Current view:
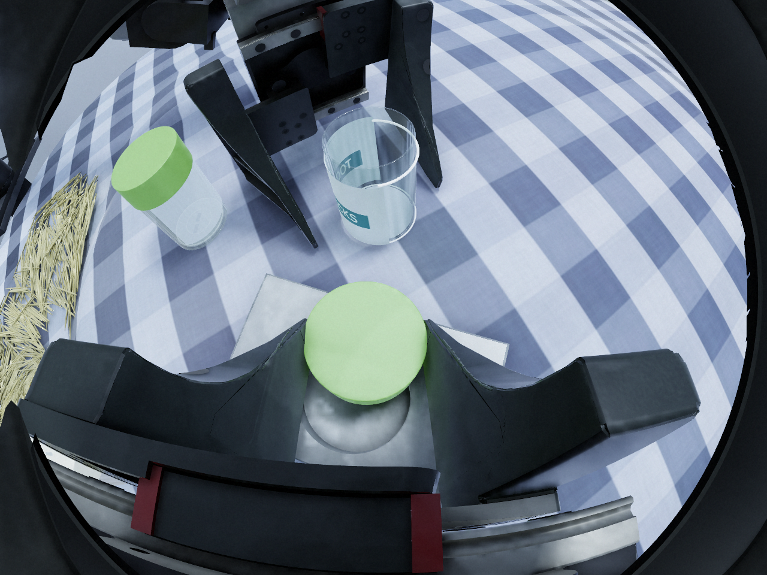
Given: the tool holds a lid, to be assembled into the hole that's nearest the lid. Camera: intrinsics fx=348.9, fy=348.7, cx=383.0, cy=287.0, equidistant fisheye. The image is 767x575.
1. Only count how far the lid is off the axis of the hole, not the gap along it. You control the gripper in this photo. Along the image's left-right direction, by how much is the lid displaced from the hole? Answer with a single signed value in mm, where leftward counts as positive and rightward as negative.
-7.2 mm

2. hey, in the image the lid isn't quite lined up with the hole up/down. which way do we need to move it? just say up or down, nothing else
down

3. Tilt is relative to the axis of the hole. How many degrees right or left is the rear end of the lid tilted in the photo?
5° right.
